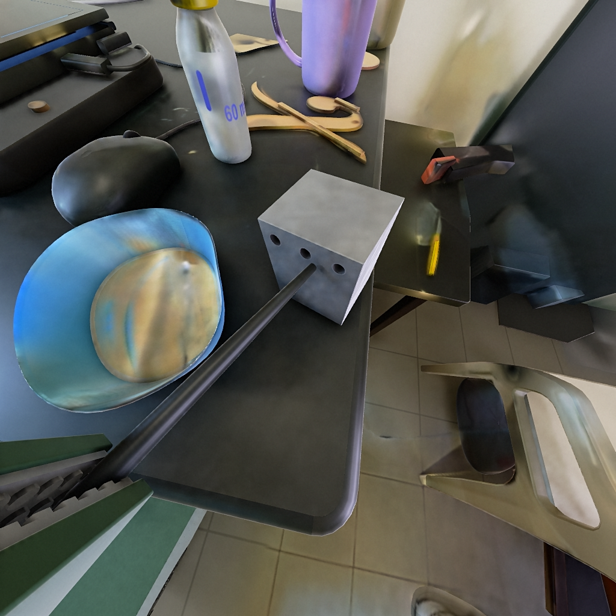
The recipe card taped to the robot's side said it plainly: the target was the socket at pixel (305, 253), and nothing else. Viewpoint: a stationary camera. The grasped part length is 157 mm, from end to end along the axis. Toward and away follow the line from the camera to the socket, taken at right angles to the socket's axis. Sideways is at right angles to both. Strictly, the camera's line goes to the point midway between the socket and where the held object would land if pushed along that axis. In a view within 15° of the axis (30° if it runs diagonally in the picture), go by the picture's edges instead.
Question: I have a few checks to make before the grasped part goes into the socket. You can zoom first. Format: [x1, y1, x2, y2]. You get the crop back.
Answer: [270, 220, 370, 320]
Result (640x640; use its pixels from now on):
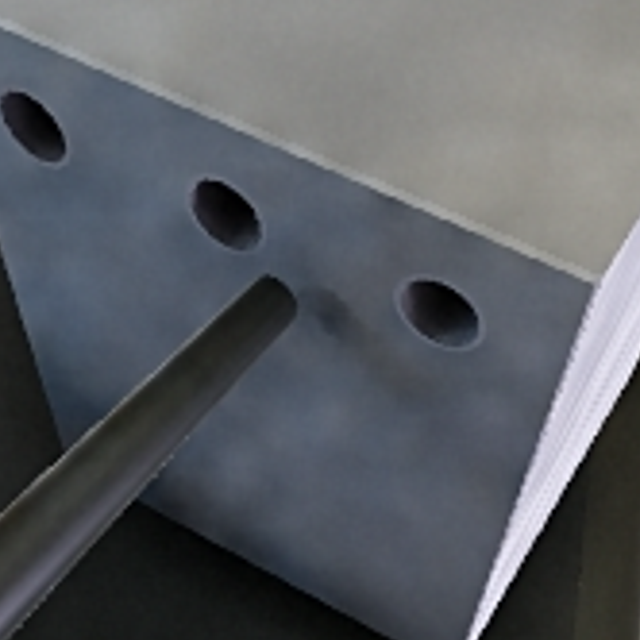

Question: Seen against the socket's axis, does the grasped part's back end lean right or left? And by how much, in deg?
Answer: 6° left

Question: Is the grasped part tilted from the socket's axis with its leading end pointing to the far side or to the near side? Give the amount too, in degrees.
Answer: 4° to the far side

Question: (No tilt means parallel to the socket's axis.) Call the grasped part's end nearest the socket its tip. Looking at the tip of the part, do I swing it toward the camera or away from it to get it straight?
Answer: Toward

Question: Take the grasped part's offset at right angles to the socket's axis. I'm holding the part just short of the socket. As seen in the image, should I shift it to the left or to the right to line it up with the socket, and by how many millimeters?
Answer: To the left, 6.3 mm
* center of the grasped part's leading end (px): [283, 291]
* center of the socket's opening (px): [225, 216]
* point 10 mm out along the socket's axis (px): [142, 316]
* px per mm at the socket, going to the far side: 8.5
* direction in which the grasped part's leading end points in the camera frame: [0.59, -0.68, 0.44]
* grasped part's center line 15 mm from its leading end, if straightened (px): [161, 450]
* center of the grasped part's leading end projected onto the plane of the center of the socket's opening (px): [293, 278]
